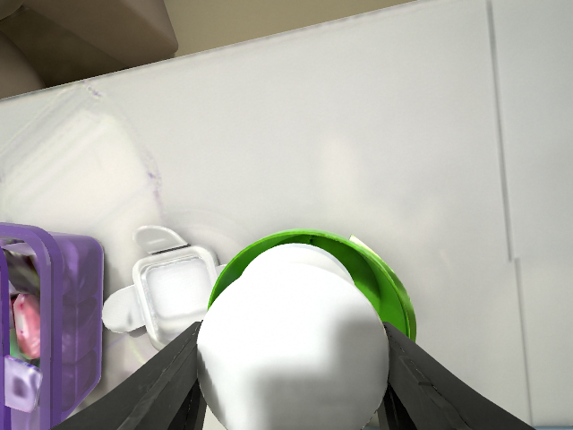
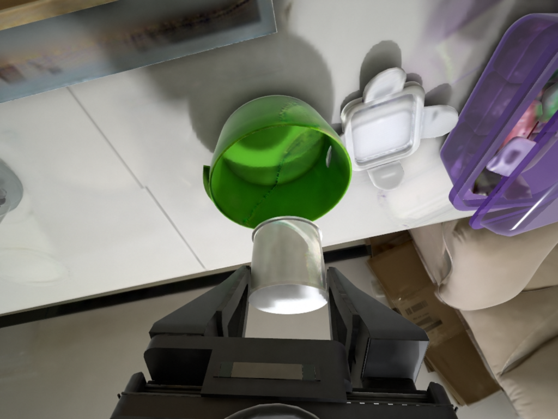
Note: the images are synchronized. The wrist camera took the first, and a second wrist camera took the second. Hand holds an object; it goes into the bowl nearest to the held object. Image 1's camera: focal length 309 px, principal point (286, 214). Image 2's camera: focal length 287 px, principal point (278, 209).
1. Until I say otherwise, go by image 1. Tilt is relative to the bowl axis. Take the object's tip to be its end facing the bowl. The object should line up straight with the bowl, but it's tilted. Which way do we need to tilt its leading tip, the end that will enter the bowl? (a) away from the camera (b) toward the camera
b
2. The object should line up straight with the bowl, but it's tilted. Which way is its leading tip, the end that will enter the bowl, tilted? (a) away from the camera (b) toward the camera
a
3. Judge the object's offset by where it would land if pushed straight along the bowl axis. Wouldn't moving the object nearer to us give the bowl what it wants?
No
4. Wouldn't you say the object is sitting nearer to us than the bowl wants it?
Yes
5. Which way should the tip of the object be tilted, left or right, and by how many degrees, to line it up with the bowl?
Right, 6 degrees
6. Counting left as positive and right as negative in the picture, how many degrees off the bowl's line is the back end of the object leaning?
-6°
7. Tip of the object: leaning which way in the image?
Left
